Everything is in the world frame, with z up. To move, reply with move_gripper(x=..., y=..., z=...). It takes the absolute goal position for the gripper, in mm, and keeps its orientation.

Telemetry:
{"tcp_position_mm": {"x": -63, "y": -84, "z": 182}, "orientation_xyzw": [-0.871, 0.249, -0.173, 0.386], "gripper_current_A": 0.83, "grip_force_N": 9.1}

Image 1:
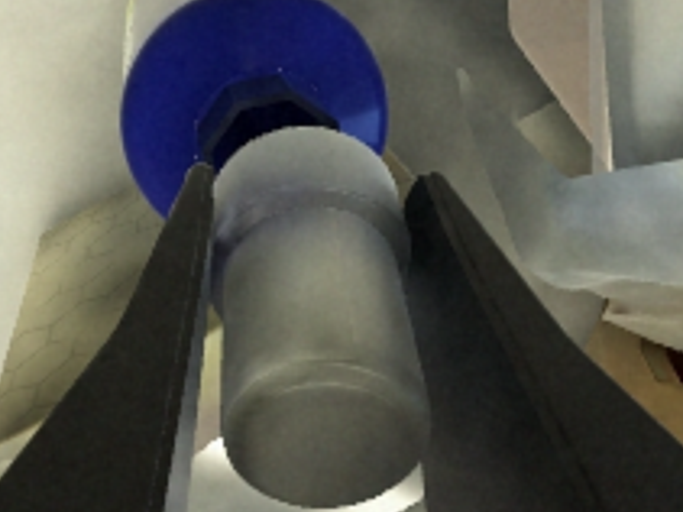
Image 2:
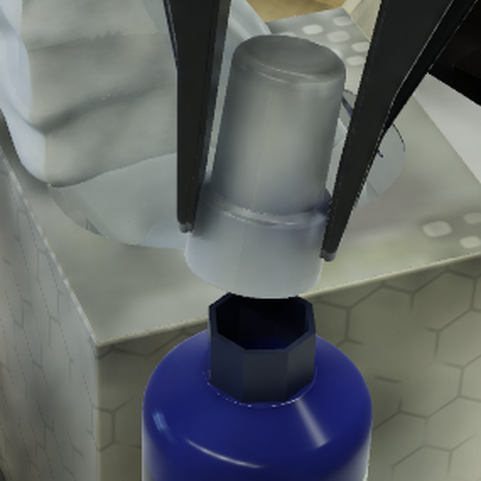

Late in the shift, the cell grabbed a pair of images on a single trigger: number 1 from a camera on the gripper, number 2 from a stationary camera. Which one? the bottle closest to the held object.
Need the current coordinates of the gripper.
{"x": -63, "y": -84, "z": 182}
